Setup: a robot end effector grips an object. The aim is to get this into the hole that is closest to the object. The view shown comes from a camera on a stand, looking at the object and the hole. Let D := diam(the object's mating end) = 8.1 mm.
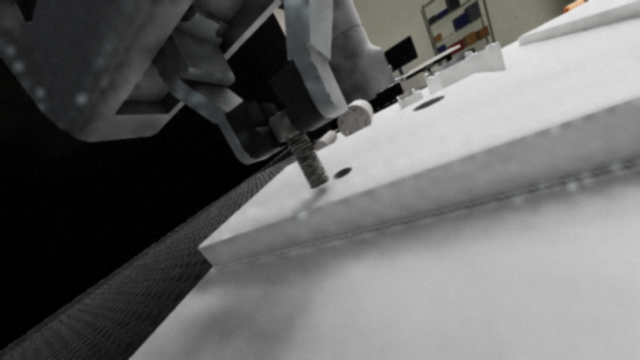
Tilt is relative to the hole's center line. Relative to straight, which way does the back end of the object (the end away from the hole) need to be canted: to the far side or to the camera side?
Camera side
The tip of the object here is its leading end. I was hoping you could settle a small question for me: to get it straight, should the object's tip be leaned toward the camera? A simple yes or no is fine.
No
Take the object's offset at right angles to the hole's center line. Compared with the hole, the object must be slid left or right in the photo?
Right
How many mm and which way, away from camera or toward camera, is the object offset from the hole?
6.6 mm toward the camera.
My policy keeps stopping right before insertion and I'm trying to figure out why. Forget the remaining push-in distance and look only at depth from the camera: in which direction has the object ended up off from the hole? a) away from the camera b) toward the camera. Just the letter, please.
b
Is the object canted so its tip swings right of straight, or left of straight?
Left
